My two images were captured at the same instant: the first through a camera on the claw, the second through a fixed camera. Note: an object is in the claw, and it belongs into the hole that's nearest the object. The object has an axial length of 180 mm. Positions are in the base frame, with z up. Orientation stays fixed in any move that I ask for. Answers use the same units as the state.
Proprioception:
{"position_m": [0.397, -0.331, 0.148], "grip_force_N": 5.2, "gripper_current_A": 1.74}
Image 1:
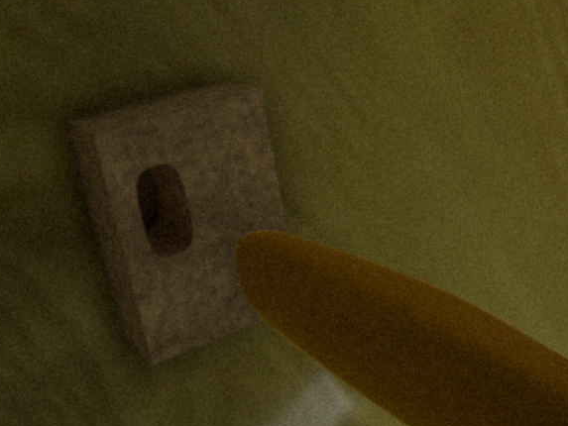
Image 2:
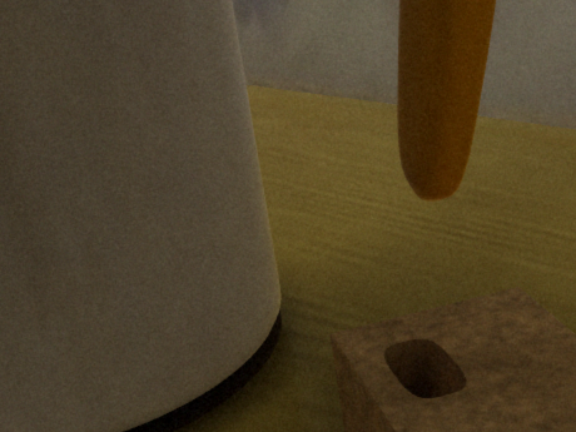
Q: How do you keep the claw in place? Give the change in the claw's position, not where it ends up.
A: [0.000, 0.000, 0.000]
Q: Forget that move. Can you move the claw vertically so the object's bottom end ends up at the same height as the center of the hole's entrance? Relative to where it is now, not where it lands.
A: [0.000, 0.000, -0.035]
